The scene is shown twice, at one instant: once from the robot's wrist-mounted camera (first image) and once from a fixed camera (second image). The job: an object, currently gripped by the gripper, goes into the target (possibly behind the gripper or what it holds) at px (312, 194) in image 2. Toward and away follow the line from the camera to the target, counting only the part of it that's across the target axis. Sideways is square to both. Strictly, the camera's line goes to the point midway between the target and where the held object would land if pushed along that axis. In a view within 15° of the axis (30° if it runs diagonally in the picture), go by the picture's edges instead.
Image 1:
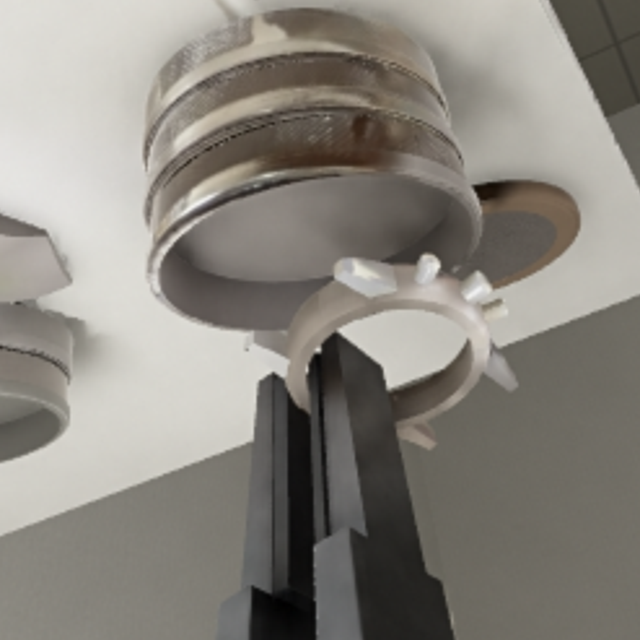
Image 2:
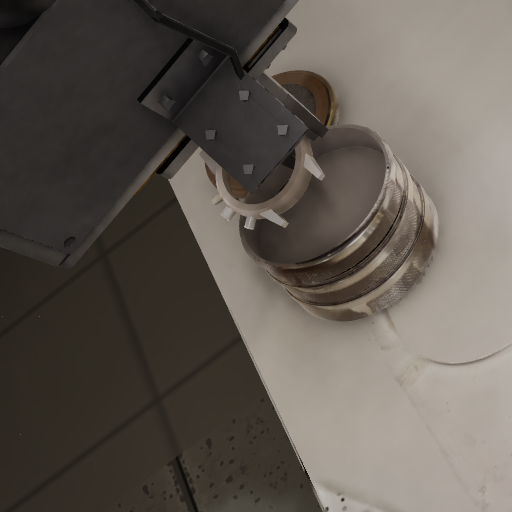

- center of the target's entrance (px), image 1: (323, 263)
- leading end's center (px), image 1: (384, 333)
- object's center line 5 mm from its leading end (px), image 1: (388, 353)
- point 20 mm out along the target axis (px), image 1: (337, 357)
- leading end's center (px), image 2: (269, 170)
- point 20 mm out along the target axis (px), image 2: (285, 163)
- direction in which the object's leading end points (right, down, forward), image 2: [0.50, 0.25, 0.83]
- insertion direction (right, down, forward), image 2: [0.54, 0.54, 0.65]
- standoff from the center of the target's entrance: 16 mm
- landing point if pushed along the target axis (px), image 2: (290, 194)
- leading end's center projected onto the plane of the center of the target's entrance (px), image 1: (371, 262)
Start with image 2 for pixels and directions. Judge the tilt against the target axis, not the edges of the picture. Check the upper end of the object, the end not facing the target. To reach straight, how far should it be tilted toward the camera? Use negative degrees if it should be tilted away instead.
-17°
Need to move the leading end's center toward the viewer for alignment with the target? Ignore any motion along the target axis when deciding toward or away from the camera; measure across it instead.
yes
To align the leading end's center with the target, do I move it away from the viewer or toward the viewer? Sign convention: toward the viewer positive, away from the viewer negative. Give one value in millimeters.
9
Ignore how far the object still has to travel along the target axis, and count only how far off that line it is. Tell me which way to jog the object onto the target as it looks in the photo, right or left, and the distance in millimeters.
Right, 6 millimeters
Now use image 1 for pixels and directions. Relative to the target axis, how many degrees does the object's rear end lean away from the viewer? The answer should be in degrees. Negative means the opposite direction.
-20
